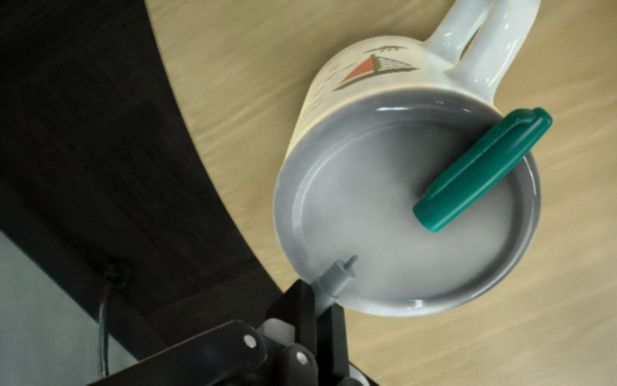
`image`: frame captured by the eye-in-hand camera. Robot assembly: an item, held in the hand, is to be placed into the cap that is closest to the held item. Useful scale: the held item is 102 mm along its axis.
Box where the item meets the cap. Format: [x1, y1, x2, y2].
[280, 110, 470, 300]
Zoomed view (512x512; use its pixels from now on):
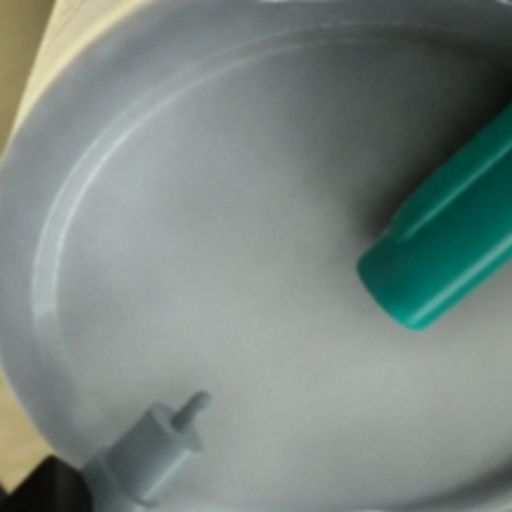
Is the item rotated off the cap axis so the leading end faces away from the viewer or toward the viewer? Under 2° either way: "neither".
away
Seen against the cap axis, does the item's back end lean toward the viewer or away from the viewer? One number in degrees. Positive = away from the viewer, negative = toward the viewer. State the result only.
-10
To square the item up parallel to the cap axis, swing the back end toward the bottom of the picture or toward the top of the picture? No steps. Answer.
up
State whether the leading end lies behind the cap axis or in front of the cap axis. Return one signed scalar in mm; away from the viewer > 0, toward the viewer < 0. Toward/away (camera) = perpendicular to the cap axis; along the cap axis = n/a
-4.9
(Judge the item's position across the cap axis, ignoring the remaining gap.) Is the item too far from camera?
No
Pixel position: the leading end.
(209, 393)
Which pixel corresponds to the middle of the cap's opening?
(390, 293)
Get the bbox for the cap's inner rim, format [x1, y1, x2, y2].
[359, 261, 420, 326]
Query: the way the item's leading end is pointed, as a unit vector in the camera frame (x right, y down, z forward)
[0.63, -0.73, -0.26]
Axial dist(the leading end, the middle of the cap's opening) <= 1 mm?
no
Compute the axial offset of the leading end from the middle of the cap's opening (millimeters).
26.6 mm
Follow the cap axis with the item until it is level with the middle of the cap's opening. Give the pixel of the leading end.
(348, 268)
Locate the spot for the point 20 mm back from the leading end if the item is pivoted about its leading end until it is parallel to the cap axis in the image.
(115, 477)
